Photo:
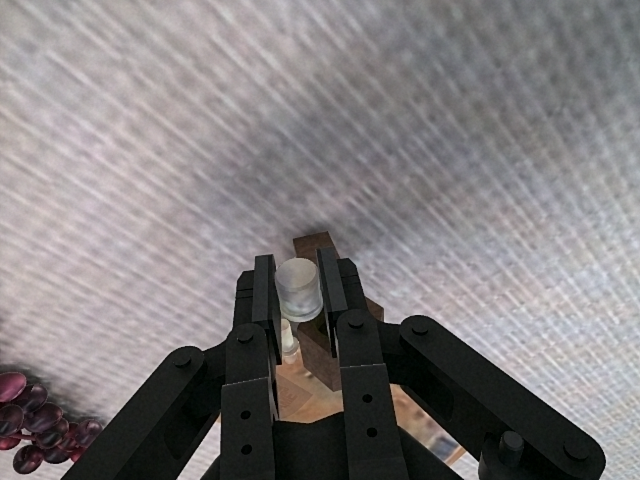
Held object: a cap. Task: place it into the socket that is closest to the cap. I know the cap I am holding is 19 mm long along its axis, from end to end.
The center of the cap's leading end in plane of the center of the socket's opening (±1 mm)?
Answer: No
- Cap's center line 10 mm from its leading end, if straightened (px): (298, 286)
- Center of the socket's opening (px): (340, 317)
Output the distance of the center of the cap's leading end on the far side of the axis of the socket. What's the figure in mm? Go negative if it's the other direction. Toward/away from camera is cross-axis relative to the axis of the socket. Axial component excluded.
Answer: -1
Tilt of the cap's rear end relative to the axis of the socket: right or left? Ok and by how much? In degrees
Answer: 1° right
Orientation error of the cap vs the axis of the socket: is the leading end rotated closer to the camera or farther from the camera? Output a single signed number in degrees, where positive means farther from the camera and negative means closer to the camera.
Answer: 5
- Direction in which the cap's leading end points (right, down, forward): [0.08, 0.73, 0.68]
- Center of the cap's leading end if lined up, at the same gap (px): (338, 298)
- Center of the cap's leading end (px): (301, 304)
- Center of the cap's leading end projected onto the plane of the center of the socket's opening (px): (304, 323)
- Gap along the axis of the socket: 11 mm
